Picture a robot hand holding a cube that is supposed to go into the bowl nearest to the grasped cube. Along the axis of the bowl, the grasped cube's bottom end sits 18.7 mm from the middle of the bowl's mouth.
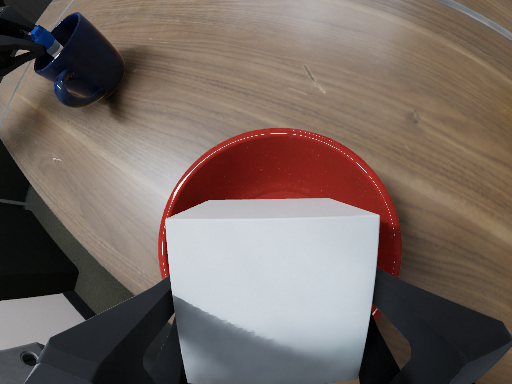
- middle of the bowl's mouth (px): [270, 253]
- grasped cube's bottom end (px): [269, 257]
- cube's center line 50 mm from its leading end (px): [272, 297]
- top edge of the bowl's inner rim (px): [269, 137]
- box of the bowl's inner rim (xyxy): [166, 139, 391, 362]
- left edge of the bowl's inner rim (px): [166, 249]
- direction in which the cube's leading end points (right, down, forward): [0.03, -0.06, 1.00]
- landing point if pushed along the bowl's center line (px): [275, 255]
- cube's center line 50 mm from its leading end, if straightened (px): [244, 269]

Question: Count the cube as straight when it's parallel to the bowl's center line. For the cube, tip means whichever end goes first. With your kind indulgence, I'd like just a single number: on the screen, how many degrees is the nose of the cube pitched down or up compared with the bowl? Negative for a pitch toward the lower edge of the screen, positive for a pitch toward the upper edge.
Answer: +12.7°

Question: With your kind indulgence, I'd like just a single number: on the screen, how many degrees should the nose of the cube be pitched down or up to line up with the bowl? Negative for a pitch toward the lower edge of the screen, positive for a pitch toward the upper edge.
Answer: -12.7°

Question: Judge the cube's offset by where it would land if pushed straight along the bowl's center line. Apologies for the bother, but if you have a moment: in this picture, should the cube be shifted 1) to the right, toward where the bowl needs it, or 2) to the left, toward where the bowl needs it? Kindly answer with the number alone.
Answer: 2

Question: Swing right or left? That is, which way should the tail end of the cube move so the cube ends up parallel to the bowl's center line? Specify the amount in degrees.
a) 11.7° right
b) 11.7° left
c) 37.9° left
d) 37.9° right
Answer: b
